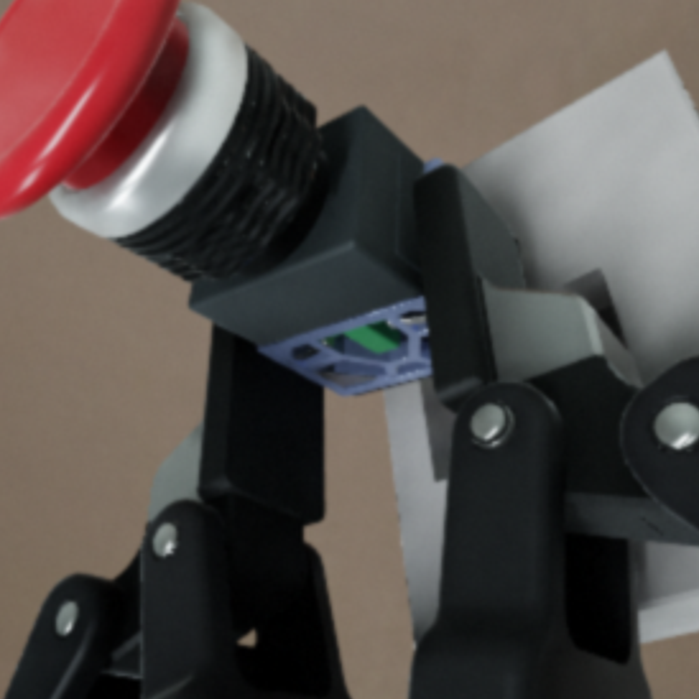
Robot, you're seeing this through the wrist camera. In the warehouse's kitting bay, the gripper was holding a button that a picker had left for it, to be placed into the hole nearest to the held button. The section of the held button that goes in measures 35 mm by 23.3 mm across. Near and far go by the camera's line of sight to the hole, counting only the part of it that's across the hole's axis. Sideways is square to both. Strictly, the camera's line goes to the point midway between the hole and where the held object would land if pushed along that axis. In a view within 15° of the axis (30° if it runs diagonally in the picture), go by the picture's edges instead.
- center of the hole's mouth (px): x=517, y=376
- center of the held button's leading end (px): x=434, y=321
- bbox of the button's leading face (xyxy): [354, 240, 527, 398]
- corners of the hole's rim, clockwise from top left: x=415, y=353, x=600, y=266, x=646, y=405, x=435, y=483
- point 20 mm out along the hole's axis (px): x=450, y=329
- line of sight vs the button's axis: 42.2 degrees
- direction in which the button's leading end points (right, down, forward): [0.59, 0.39, 0.71]
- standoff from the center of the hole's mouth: 1 mm
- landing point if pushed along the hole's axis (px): x=439, y=324
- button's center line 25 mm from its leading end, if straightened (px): x=345, y=260

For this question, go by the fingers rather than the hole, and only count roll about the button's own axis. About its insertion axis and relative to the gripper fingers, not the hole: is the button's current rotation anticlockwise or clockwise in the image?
clockwise

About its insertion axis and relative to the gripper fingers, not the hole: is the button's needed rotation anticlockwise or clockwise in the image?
anticlockwise

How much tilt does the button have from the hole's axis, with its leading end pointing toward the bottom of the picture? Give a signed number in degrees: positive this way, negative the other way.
0.3

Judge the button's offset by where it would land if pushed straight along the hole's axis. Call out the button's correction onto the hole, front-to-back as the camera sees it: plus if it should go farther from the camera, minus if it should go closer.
-20 mm

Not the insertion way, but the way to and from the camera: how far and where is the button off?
20 mm too far from the camera

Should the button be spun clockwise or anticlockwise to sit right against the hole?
anticlockwise

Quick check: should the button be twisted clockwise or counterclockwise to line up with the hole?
counterclockwise
